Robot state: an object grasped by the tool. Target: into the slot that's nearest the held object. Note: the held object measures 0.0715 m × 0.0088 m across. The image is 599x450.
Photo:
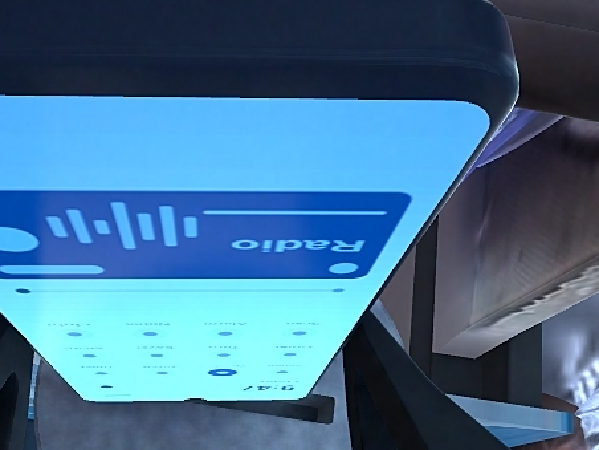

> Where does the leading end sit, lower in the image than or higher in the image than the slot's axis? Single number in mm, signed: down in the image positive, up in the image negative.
1

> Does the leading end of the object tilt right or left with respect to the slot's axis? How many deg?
4.6 degrees right

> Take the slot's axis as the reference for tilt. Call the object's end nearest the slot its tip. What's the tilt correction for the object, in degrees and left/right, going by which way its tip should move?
4.6° left

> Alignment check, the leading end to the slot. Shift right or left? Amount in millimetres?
13 mm right

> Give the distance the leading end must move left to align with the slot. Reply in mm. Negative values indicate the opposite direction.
-13

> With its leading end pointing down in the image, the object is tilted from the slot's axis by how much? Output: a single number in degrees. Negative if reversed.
2.2

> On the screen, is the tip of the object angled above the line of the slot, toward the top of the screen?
No

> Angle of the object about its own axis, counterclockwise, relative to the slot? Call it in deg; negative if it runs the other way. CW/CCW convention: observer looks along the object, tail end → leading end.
9.1

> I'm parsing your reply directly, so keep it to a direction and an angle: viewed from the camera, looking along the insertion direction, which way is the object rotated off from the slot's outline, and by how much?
counterclockwise 9.1°

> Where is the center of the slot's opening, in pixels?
(231, 394)

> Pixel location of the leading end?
(195, 388)

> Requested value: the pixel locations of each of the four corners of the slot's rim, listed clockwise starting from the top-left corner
(130, 363), (335, 397), (332, 425), (124, 391)

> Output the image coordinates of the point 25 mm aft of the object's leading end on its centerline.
(193, 370)

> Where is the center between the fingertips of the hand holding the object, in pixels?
(189, 320)

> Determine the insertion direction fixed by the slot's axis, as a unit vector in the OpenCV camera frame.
[-0.12, 0.30, 0.95]

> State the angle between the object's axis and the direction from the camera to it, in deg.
12.1

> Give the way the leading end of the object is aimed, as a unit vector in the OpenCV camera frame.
[-0.04, 0.34, 0.94]

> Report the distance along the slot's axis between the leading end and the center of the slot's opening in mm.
Can't tell exactly from nearly end-on: about 9 to 33 mm. A side view would settle it.

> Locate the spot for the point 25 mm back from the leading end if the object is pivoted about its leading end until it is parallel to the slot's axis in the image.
(200, 373)

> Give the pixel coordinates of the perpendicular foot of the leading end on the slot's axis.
(237, 386)

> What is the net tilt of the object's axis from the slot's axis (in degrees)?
5.1
